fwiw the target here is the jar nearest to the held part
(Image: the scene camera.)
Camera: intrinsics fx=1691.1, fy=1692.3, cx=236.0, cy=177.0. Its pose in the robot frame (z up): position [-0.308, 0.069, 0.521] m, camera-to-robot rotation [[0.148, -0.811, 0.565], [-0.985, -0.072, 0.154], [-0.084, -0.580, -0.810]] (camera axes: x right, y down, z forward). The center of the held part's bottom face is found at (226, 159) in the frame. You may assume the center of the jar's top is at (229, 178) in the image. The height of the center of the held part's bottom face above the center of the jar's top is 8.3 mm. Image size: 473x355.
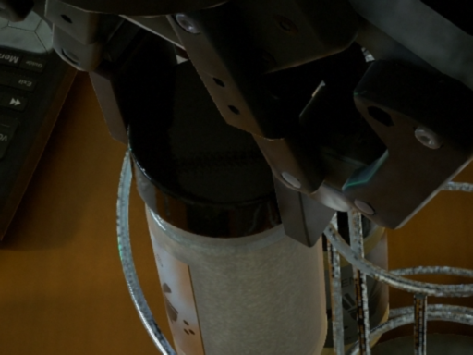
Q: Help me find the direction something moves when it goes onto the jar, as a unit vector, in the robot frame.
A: [0.00, 0.00, -1.00]

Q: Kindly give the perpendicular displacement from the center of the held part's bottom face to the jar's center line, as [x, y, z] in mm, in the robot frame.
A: [0.5, 0.1, 0.0]

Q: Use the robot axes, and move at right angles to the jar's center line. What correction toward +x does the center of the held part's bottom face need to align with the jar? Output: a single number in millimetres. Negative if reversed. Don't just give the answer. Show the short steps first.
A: Move to the right ≈ 0.0 mm, along [0.27, -0.96, 0.00]
Move further from the camera ≈ 0.5 mm, along [0.96, 0.27, 0.00]
x: 0.0 × 0.27 + 0.5 × 0.96 = 0.5 mm
Answer: 0.5

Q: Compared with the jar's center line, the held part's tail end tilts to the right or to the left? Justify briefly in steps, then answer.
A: Bottom at (226, 159)
10 mm back along its center line: (225, 133)
If it were straight, that would be at (222, 134)
The difference has a component of 3.2 px to the right
At about 4.32 px/mm, that's 3.2 / 4.32 = 0.7 mm
Its tail end leans asin(0.7 / 10) = 4° that way, so its bottom points to the left
Answer: Right

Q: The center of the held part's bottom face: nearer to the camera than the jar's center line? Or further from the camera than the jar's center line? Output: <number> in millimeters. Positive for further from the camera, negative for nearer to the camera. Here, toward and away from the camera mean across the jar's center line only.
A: -0.5
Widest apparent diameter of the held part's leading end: 191 px
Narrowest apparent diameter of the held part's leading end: 153 px
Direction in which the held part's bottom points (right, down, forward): [0.01, 0.59, 0.81]
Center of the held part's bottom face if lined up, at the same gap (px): (226, 157)
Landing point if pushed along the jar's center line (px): (229, 179)
